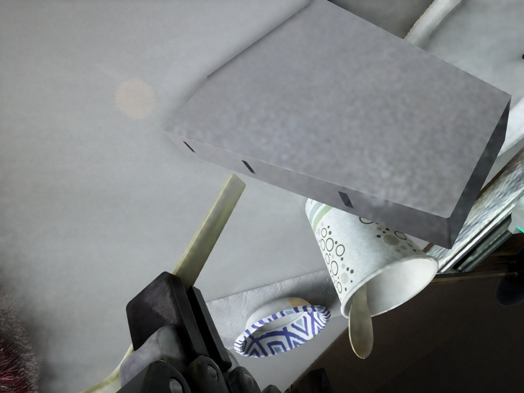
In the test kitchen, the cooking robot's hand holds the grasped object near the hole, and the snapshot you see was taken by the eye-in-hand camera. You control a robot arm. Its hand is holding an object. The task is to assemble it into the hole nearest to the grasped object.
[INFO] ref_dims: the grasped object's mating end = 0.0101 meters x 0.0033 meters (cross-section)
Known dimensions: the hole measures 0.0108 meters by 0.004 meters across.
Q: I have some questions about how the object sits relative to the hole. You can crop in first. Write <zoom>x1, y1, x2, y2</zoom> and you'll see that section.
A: <zoom>180, 150, 310, 280</zoom>
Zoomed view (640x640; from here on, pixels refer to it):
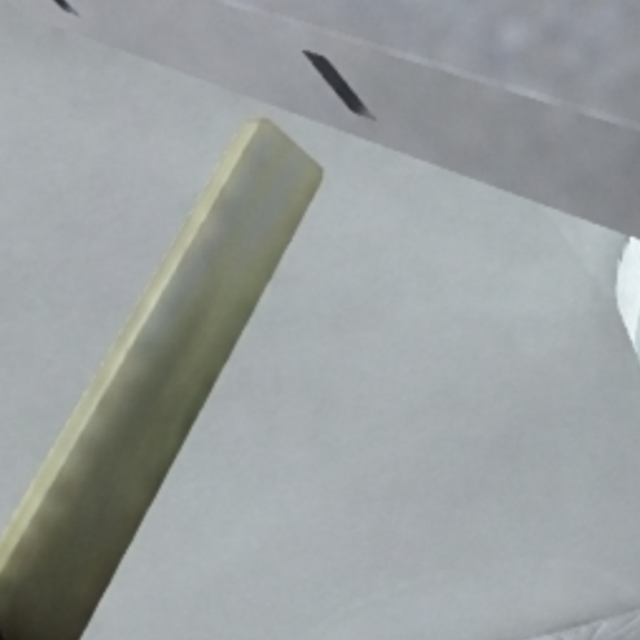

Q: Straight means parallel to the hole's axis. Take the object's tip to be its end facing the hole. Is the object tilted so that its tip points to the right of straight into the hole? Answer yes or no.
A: no

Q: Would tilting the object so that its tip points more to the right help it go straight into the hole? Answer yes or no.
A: yes

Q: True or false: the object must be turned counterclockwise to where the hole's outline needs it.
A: False

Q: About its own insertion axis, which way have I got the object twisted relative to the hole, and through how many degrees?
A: Counterclockwise, through 11 degrees.

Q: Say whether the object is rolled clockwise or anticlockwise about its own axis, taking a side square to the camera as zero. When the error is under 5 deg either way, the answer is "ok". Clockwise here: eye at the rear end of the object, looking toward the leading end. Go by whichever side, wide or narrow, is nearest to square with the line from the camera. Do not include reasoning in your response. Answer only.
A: clockwise

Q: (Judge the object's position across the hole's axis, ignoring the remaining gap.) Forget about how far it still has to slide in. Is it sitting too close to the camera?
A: Yes

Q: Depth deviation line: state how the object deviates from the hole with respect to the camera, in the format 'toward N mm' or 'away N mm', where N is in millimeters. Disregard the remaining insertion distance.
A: toward 7 mm

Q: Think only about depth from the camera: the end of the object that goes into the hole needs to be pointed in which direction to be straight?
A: Toward the camera

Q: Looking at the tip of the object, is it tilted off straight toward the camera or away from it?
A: Away

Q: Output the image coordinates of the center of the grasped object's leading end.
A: (286, 144)

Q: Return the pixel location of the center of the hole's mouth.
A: (339, 85)

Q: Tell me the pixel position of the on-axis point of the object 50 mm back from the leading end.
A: (15, 629)

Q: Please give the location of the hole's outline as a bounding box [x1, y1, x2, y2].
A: [299, 48, 377, 121]

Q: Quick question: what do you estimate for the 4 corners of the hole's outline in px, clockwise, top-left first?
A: (299, 48), (325, 56), (377, 121), (351, 112)

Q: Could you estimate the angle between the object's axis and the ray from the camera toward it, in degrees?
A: 68 deg

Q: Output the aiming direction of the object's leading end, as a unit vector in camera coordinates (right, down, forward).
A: [0.43, -0.83, 0.36]

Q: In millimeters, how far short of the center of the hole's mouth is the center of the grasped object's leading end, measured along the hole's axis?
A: 10 mm

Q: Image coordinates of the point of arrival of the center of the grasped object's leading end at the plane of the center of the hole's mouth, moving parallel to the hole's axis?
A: (345, 65)

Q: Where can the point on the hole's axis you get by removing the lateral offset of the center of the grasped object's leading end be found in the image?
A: (283, 161)

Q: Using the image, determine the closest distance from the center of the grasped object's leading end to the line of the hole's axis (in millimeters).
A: 7 mm
